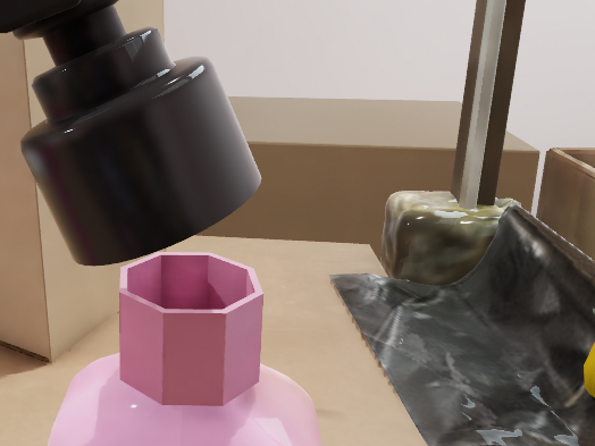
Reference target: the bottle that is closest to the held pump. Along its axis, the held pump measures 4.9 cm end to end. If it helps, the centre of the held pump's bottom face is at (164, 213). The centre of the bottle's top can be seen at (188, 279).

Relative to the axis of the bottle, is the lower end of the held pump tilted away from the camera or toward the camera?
toward

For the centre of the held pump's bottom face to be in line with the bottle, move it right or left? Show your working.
Lower end at (164, 213), bottle at (188, 279)
Gap along the axis ≈ 19.8 mm
Pushed straight on, it lands at (163, 316)
Its miss has a component of 25.0 px left
Scale that way ≈ 5.29 px/mm
Offset = 25.0 / 5.29 = 4.7 mm
=> right

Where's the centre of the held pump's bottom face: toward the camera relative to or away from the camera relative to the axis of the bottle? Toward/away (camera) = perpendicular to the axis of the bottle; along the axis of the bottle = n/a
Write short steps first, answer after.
Lower end at (164, 213), bottle at (188, 279)
Gap along the axis ≈ 19.8 mm
Pushed straight on, it lands at (163, 316)
Its miss has a component of 37.8 px toward the camera
Scale that way ≈ 2.43 px/mm
Offset = 37.8 / 2.43 = 15.6 mm
=> toward

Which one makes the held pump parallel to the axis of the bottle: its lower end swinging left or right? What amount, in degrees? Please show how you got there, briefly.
Lower end at (164, 213)
30 mm back along its center line: (92, 53)
If it were straight, that would be at (166, 38)
The difference has a component of 74.1 px left
At about 6.08 px/mm, that's 74.1 / 6.08 = 12.2 mm
Its back end leans asin(12.2 / 30) = 24° that way, so its lower end points right
=> left, 24°

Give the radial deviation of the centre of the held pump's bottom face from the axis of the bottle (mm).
16.2 mm

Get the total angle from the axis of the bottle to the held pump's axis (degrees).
24°
